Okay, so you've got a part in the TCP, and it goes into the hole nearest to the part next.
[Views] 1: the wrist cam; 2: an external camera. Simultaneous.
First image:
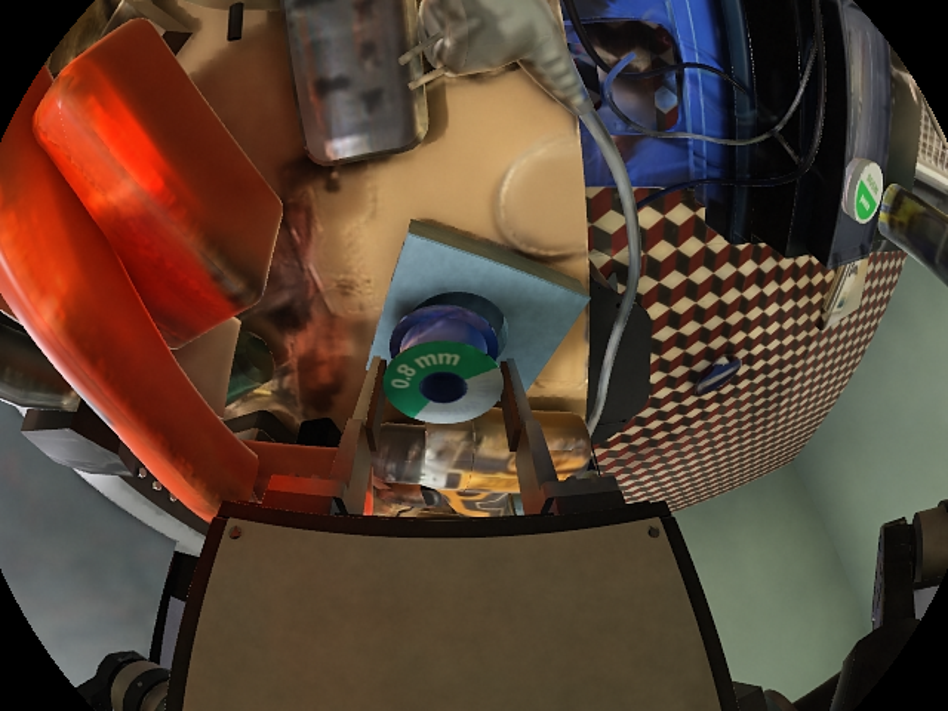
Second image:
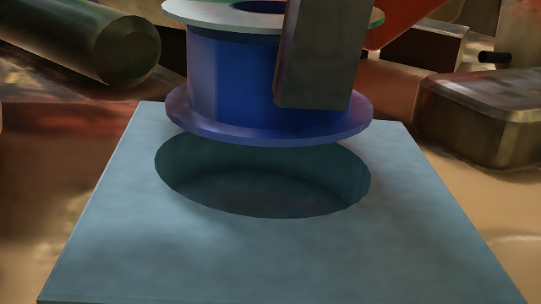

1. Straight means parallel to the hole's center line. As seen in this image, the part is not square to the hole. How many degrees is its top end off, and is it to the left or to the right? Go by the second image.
3 degrees, to the left
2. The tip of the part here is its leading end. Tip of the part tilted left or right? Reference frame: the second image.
Right
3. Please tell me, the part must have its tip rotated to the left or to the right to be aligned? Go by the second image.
To the left.
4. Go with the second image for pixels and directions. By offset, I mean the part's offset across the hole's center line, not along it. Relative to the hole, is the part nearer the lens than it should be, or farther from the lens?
Farther
